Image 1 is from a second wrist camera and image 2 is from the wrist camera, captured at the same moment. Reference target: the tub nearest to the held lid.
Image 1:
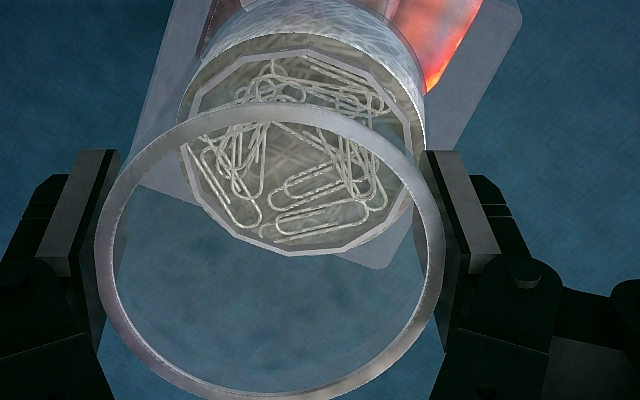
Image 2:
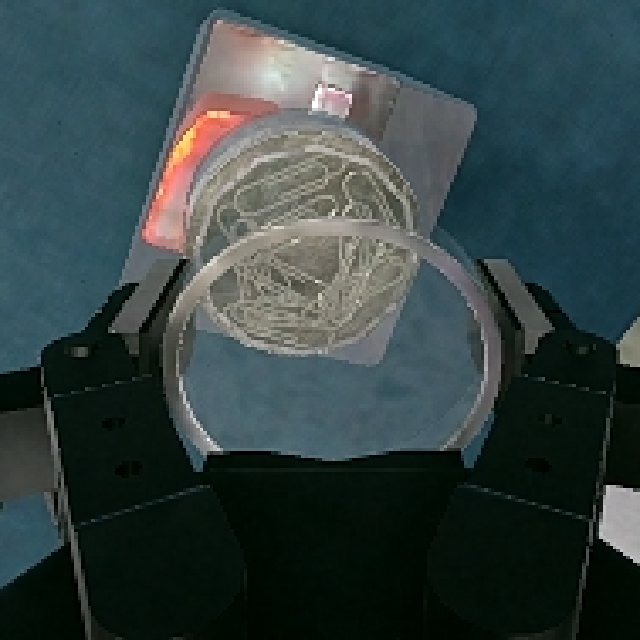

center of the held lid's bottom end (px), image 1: (272, 239)
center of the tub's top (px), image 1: (296, 161)
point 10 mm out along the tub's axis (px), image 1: (291, 183)
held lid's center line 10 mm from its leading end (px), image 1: (272, 266)
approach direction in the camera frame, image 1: [0.10, -0.52, 0.85]
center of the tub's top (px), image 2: (309, 254)
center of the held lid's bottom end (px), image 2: (333, 334)
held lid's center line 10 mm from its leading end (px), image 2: (333, 366)
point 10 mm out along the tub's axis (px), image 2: (314, 270)
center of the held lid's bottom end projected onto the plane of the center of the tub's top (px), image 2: (310, 264)
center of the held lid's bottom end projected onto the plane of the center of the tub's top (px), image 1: (295, 150)
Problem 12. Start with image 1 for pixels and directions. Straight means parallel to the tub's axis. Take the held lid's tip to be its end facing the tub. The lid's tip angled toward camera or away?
away
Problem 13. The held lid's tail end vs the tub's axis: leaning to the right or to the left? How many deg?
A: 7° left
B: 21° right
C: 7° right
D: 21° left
C
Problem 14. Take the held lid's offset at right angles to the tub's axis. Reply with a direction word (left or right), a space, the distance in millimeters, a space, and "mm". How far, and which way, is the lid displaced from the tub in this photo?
left 0.9 mm
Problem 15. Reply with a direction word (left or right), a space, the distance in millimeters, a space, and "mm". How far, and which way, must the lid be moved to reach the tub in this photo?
right 0.9 mm
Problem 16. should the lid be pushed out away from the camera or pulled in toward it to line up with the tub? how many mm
pushed out away from the camera, 2.7 mm
